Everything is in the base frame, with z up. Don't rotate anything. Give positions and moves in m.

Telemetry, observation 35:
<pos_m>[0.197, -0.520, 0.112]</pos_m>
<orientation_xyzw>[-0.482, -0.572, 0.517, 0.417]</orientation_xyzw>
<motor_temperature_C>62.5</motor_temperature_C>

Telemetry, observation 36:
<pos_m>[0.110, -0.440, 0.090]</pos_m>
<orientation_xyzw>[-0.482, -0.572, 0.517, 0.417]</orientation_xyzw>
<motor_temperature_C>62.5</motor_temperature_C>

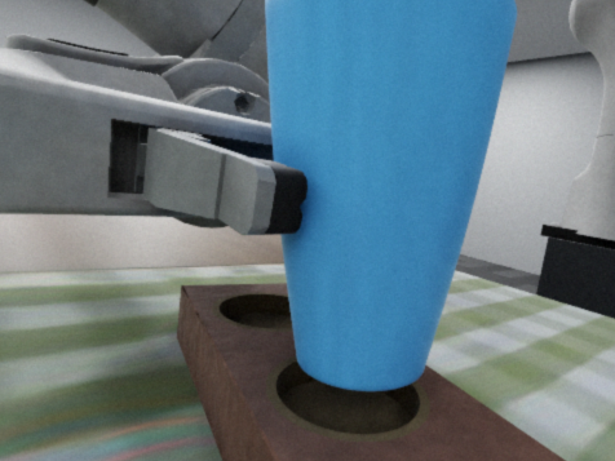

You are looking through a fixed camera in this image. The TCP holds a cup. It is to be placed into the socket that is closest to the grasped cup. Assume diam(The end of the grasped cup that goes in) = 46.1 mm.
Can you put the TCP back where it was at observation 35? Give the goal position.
[0.197, -0.520, 0.112]
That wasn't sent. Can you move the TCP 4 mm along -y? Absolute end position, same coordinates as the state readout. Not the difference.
[0.110, -0.444, 0.090]
